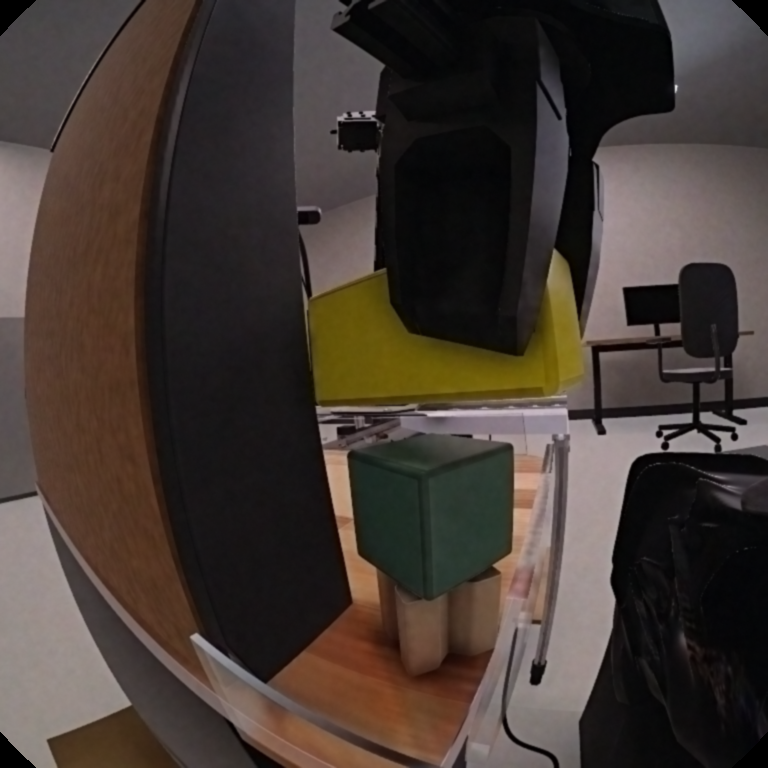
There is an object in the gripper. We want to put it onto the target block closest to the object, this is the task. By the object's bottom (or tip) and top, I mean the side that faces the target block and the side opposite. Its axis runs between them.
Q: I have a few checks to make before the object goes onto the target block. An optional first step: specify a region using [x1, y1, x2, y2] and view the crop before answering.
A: [230, 230, 670, 670]
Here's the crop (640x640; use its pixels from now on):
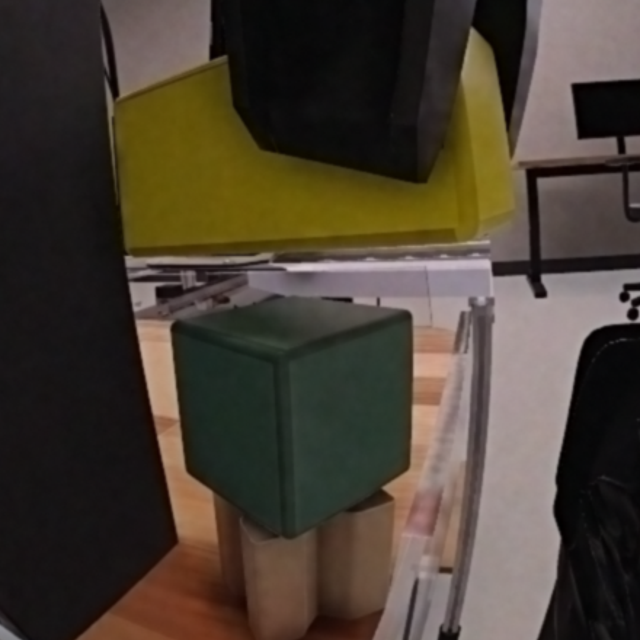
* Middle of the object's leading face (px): (310,243)
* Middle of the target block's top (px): (288,315)
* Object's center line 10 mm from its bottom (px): (304,180)
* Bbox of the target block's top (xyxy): [165, 292, 416, 353]
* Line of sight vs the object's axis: 86.1 degrees
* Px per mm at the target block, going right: 6.2
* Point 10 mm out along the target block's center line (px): (284,254)
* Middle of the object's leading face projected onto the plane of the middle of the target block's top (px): (315,314)
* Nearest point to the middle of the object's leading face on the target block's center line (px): (284,245)
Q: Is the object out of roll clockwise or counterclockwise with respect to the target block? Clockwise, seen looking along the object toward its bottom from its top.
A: Counterclockwise
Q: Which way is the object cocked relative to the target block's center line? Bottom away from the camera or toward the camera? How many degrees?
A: Toward, 1.0 degrees
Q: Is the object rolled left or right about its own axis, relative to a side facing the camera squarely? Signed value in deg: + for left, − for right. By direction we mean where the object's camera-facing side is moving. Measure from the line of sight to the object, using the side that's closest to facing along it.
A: 32.4
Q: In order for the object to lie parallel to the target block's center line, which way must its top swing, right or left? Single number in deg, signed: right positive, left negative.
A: 1.4
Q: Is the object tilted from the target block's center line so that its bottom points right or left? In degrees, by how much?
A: Right, 1.4 degrees
